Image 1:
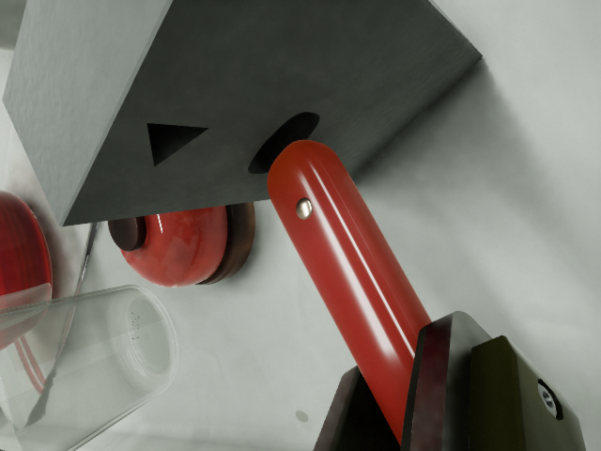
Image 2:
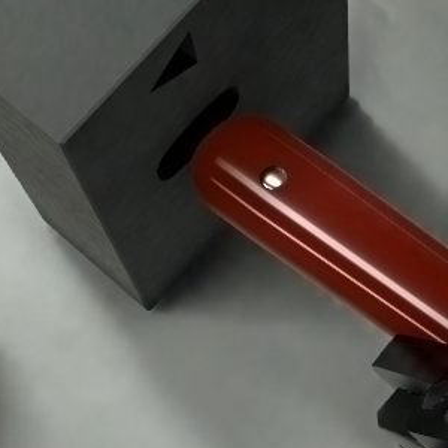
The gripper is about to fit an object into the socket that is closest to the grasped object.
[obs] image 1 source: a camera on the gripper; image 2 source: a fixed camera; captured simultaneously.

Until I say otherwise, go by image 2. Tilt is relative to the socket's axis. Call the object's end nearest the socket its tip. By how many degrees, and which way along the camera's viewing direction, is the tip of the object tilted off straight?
9° away from the camera
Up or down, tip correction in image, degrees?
Up 2°
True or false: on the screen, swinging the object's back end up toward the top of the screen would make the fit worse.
True
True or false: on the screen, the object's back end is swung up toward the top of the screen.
True
